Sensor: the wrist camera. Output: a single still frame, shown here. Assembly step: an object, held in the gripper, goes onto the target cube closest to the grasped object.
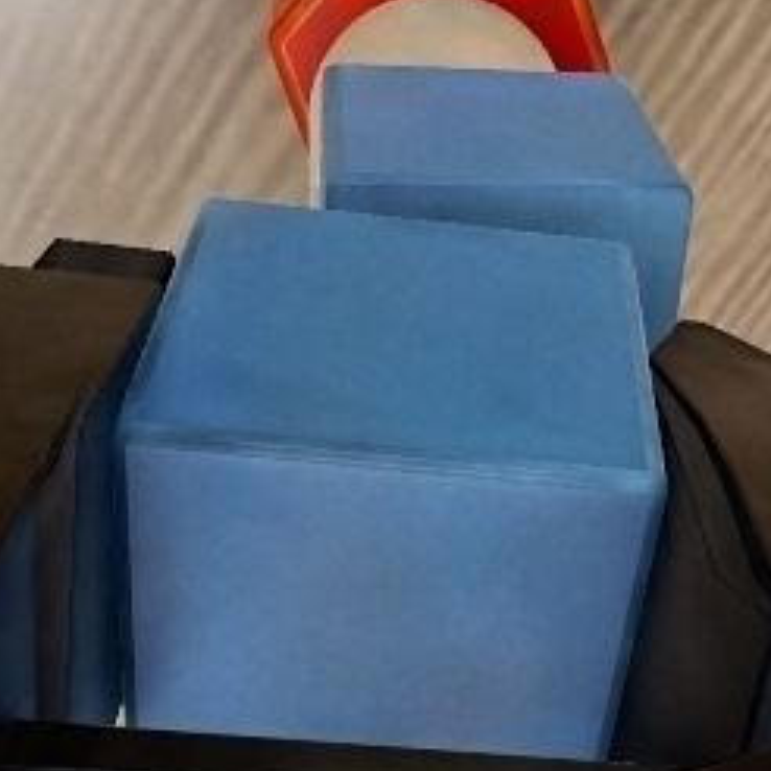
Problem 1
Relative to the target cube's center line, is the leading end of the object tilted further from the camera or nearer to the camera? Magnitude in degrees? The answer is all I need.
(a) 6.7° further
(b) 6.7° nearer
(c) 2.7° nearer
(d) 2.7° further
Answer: c
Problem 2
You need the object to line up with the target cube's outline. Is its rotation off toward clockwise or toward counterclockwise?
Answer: It's off toward clockwise.
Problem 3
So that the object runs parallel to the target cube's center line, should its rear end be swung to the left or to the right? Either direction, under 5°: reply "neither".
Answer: Right
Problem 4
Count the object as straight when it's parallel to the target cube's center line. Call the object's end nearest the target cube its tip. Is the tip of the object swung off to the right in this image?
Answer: Yes.
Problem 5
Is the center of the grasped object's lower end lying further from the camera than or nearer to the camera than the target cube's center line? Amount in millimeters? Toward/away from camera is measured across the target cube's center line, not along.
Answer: 2.3 mm nearer
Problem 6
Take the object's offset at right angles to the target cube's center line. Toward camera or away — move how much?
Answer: 2.3 mm away from the camera.
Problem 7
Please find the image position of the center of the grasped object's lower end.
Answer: (401, 400)
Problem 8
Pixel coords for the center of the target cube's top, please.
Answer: (501, 356)
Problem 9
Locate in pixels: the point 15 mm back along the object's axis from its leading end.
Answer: (389, 522)
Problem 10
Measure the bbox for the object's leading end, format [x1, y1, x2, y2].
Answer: [197, 190, 634, 575]
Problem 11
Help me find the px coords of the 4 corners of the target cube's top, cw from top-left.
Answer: (321, 174), (701, 186), (654, 511), (318, 512)
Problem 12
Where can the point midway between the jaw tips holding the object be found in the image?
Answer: (388, 459)
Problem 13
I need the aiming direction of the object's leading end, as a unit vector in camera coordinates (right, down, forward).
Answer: [-0.01, -0.57, 0.82]
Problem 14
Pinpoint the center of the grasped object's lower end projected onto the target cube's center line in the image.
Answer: (513, 407)
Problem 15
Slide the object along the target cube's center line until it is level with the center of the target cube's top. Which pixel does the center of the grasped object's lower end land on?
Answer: (396, 349)
